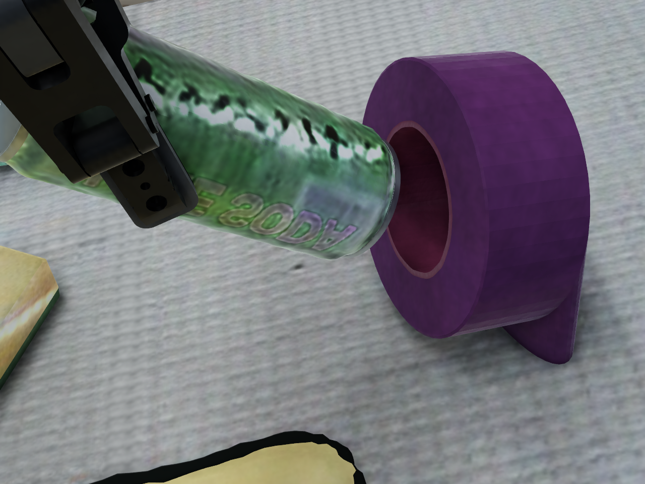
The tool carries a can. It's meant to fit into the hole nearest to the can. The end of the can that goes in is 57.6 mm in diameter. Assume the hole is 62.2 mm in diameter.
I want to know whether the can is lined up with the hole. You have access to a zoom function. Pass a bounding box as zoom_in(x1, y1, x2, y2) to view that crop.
zoom_in(140, 0, 530, 390)
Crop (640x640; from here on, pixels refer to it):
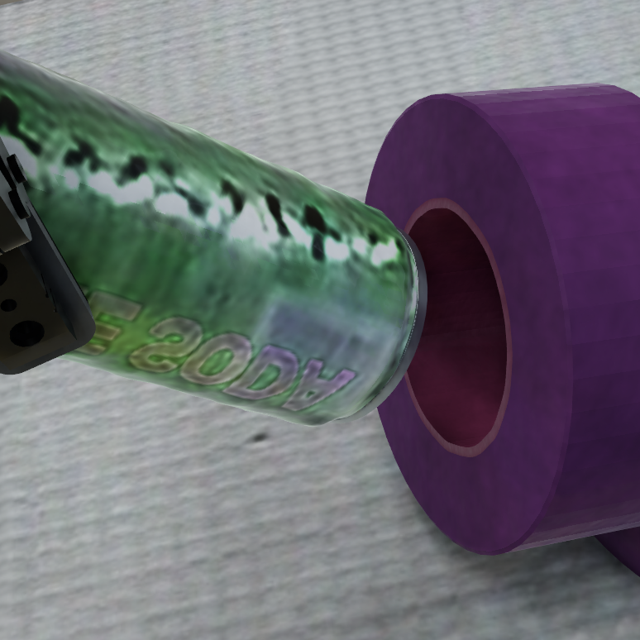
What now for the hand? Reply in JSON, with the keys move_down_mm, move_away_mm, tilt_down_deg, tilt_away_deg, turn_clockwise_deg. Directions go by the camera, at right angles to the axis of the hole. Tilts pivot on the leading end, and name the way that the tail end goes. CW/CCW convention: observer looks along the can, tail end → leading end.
{"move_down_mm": 4.6, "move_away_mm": 2.5, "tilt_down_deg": 21, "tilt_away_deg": 19, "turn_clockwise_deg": 0}
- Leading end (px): (355, 322)
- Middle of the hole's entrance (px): (447, 328)
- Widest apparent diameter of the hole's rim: 241 px
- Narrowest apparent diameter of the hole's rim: 106 px
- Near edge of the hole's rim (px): (504, 321)
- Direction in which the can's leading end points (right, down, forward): [0.78, 0.23, 0.59]
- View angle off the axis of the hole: 64 deg
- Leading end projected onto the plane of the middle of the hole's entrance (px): (449, 310)
